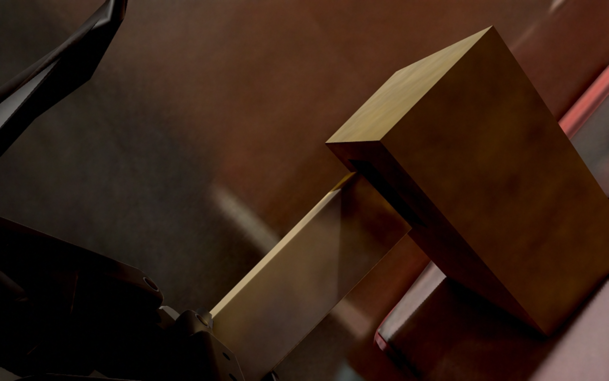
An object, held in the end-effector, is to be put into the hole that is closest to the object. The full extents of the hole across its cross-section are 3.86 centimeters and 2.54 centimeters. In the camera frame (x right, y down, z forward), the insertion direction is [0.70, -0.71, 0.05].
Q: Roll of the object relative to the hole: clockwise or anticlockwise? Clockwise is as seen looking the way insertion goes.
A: anticlockwise
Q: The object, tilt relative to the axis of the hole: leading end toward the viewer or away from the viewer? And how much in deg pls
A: 0 degrees
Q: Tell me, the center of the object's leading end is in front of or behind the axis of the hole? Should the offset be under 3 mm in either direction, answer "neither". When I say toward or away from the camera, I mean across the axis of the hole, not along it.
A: behind
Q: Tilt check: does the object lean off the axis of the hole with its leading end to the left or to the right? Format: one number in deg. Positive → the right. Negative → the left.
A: +1
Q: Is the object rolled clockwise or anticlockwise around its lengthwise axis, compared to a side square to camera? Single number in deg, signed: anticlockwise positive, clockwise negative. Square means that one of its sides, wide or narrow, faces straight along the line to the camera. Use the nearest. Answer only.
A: -14
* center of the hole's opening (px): (385, 191)
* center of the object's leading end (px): (378, 198)
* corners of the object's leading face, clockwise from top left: (348, 172), (358, 170), (413, 227), (395, 222)
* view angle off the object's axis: 80 degrees
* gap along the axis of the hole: 3.4 mm
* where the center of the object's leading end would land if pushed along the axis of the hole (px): (384, 193)
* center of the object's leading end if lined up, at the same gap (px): (380, 197)
